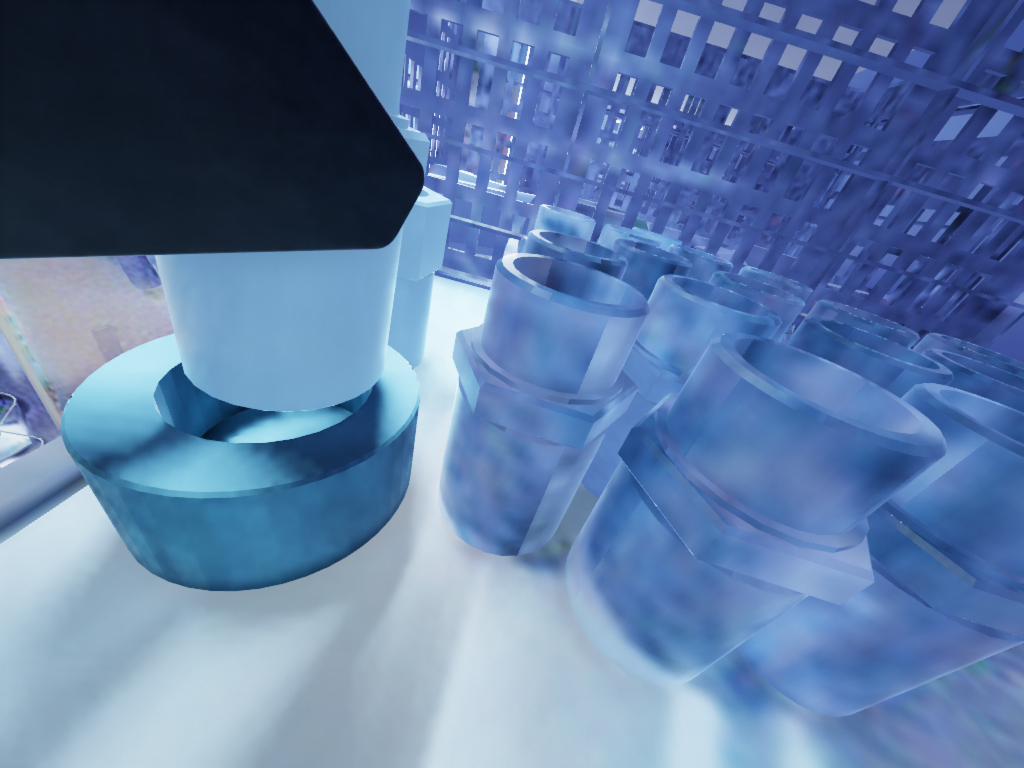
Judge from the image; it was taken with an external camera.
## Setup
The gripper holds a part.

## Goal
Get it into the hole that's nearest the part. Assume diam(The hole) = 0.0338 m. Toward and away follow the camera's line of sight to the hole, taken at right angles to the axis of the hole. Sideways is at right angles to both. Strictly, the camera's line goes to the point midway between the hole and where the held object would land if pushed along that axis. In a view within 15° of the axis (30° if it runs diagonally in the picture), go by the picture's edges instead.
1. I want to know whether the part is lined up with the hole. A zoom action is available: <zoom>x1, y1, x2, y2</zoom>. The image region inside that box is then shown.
<zoom>20, 150, 430, 560</zoom>
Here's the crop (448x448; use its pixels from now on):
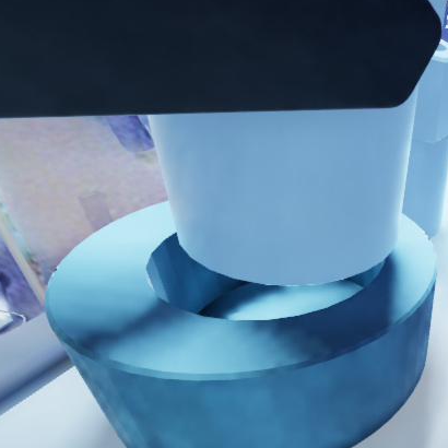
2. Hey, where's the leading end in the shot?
(301, 227)
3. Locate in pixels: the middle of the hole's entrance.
(281, 251)
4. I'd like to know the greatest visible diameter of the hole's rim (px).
241 px
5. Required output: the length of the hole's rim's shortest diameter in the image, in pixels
113 px
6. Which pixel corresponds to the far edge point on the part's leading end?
(294, 182)
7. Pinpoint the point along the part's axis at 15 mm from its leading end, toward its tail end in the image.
(298, 144)
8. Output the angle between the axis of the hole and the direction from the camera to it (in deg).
56 deg
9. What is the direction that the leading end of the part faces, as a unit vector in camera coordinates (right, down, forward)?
[-0.31, 0.78, 0.54]
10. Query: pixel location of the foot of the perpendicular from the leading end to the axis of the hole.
(277, 224)
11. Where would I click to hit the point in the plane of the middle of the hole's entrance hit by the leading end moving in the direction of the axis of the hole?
(304, 253)
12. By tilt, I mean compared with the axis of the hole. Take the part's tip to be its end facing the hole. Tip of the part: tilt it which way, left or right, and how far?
3° to the right
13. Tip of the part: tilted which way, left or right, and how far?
3° to the left
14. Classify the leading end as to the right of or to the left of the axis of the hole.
Right
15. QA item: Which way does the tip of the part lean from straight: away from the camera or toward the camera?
The tip leans 4° away from the camera.
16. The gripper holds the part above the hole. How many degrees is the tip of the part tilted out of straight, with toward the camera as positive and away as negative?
-4°
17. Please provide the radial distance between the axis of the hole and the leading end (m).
0.004 m
